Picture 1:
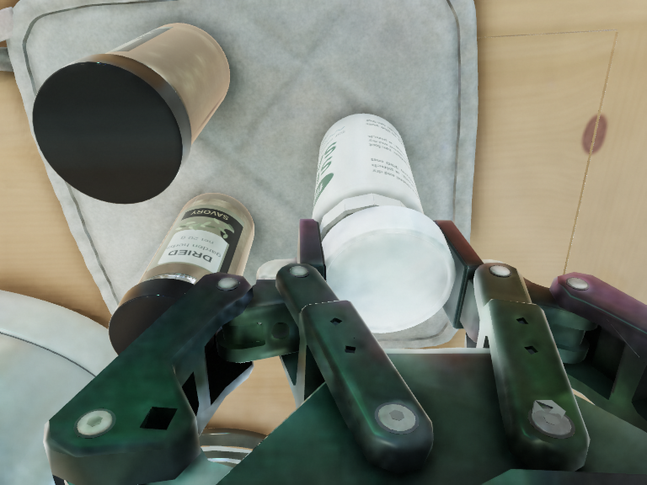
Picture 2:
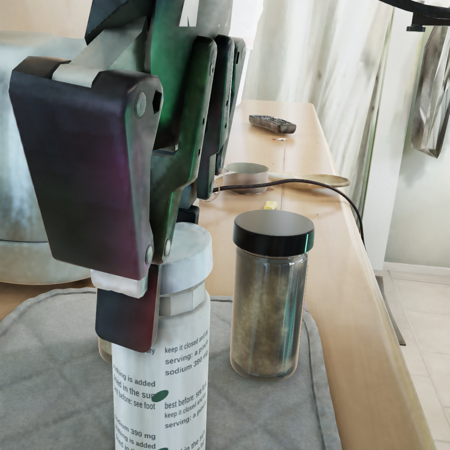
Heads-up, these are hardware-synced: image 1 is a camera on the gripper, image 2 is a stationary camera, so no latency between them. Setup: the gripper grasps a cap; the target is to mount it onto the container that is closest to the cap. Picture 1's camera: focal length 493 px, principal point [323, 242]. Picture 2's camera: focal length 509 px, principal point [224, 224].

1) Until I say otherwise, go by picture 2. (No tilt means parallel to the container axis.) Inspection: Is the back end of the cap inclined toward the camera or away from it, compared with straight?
The back end is inclined 2° toward the camera.
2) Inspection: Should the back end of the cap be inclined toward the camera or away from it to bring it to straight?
The back end should be inclined 2° away from the camera.
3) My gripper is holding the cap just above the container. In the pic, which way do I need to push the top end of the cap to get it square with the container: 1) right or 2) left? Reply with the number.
1
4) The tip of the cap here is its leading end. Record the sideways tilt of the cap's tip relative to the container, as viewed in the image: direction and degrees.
Right, 5°
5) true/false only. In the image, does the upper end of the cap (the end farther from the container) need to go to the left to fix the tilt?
false
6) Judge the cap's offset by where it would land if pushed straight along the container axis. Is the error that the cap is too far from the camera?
No
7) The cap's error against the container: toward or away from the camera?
Toward
